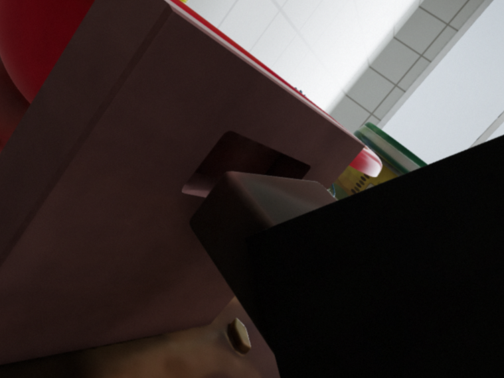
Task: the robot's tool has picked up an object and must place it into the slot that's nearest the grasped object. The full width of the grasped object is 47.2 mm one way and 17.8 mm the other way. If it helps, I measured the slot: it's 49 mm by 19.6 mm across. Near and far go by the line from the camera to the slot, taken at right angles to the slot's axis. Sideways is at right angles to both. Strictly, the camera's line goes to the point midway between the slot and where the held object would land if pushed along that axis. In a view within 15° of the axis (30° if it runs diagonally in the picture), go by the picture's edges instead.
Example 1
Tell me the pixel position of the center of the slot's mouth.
(255, 177)
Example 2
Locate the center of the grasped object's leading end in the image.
(259, 197)
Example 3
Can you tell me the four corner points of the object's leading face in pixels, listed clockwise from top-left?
(223, 165), (318, 179), (284, 219), (183, 219)
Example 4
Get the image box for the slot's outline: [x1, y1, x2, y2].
[178, 128, 312, 211]
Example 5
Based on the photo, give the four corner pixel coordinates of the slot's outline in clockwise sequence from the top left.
(227, 128), (312, 166), (274, 211), (178, 192)
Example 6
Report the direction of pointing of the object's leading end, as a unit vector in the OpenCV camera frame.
[-0.53, -0.64, 0.56]
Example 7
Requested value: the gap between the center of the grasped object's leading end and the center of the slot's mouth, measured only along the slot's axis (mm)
4.9 mm
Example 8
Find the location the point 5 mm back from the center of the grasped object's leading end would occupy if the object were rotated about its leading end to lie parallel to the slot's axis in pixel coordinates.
(270, 209)
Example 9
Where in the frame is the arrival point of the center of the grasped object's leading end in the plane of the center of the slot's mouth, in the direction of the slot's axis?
(248, 185)
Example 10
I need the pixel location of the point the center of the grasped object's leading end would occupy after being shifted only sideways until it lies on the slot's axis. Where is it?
(266, 189)
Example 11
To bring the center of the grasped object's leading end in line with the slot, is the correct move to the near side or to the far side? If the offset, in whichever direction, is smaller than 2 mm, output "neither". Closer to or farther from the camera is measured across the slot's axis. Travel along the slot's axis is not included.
neither
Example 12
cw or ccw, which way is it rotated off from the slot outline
ccw
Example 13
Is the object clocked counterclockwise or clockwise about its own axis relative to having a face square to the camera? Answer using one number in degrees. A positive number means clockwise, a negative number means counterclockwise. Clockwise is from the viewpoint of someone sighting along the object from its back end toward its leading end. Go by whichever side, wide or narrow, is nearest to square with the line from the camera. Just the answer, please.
-25
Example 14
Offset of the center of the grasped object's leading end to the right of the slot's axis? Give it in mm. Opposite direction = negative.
-3.0
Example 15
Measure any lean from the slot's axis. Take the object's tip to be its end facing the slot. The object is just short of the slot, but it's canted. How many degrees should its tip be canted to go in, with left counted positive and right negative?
+3°
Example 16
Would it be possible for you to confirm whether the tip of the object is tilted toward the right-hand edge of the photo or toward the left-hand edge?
It is tilted toward the right-hand edge.
